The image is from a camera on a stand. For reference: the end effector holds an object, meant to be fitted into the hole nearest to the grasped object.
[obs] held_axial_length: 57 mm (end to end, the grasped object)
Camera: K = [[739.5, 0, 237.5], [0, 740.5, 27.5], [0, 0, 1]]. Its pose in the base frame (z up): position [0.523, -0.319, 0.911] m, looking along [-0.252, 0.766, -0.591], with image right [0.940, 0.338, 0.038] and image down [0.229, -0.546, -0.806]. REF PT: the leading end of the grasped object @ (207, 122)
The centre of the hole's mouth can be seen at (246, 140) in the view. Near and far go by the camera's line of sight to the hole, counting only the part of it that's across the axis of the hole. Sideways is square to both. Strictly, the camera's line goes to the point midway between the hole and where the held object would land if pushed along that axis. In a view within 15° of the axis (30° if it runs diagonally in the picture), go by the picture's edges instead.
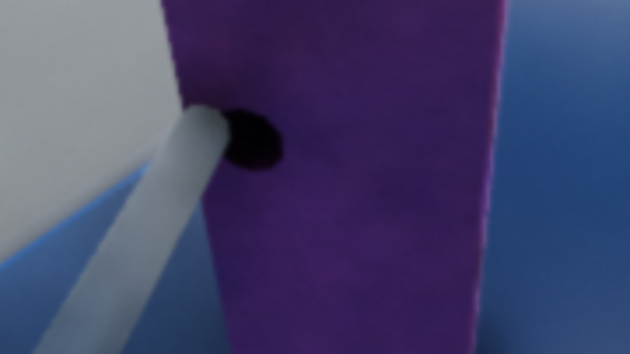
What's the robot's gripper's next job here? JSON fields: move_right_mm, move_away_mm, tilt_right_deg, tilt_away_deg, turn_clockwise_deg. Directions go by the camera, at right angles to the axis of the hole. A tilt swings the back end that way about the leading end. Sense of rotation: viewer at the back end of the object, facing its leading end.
{"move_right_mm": 4.7, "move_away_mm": 1.0, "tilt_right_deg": -1, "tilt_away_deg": -1, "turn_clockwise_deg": 0}
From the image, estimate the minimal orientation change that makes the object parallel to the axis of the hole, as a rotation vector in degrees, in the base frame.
[-1, 0, -1]
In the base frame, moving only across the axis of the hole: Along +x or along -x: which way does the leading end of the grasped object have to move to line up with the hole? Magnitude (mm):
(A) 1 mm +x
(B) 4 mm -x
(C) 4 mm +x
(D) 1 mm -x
C
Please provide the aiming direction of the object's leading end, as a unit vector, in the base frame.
[-0.01, 1.00, 0.02]
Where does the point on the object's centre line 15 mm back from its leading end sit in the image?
(149, 229)
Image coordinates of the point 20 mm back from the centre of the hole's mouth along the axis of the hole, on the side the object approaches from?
(172, 289)
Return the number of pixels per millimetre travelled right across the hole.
9.1
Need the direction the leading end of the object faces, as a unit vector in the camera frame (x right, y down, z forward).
[0.33, -0.57, 0.76]
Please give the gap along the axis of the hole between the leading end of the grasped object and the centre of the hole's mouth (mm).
1
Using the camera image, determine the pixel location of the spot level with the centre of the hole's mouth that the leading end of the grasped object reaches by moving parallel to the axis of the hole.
(211, 114)
